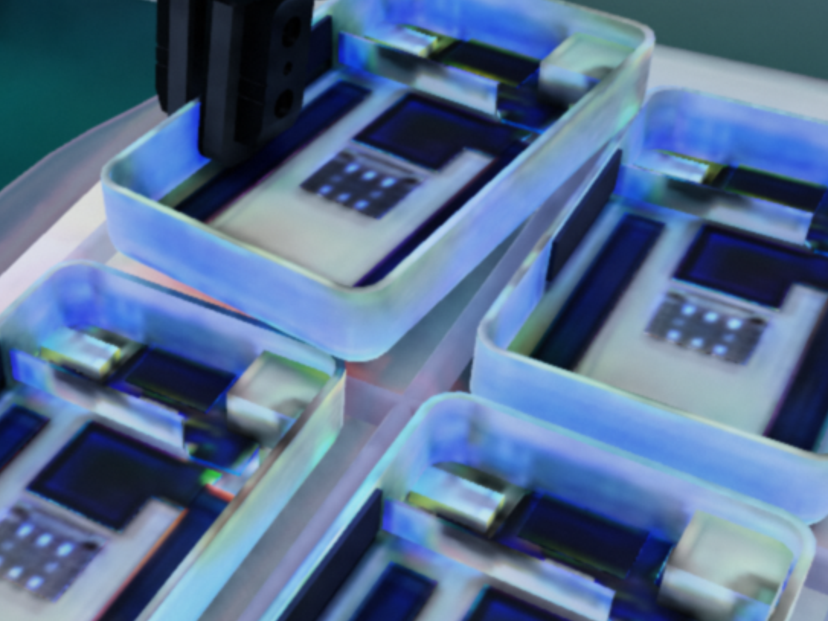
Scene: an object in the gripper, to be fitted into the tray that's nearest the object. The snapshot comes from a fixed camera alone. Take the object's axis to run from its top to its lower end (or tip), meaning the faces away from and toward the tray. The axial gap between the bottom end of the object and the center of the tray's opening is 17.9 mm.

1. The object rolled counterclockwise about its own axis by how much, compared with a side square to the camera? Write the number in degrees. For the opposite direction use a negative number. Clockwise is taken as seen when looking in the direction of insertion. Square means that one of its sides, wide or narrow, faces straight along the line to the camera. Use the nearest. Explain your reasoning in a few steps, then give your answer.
Across its lower end, its midline runs from (258,128) to (519,229)
Square to the camera, that would run from (226,176) to (543,175)
So it's rolled about 34° clockwise
So: -34
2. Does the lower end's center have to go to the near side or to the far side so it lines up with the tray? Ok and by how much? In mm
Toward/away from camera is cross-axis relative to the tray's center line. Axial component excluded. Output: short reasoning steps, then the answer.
Lower end at (381,176), tray at (351,186)
Gap along the axis ≈ 17.9 mm
Pushed straight in, it lands at (376,243)
Its miss has a component of 55.1 px to the near side
Scale that way ≈ 2.58 px/mm
Offset = 55.1 / 2.58 = 21.4 mm
So: Far side, 21.4 mm
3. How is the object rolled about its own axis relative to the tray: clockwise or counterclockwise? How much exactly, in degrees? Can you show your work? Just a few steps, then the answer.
Across its lower end, its midline runs from (258,128) to (519,229)
Matched to the tray, that would run from (245,140) to (531,215)
So it's rolled about 9° clockwise
So: Clockwise, 9 degrees
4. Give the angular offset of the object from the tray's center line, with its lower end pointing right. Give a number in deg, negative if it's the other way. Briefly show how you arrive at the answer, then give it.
Lower end at (381,176)
10 mm back along its center line: (382,136)
If it were straight, that would be at (384,136)
The difference has a component of 1.9 px left
At about 4.88 px/mm, that's 1.9 / 4.88 = 0.4 mm
Its top leans asin(0.4 / 10) = 2° that way, so its lower end points right
So: +2
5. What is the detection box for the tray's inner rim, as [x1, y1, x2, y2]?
[64, 35, 613, 395]
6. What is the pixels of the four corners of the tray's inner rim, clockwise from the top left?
(64,273), (314,35), (613,107), (403,395)
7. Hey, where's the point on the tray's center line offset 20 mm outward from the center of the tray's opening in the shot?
(355,113)
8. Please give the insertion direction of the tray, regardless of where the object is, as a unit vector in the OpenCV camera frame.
[0.08, 0.75, 0.66]
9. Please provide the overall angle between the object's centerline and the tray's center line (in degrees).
3 degrees
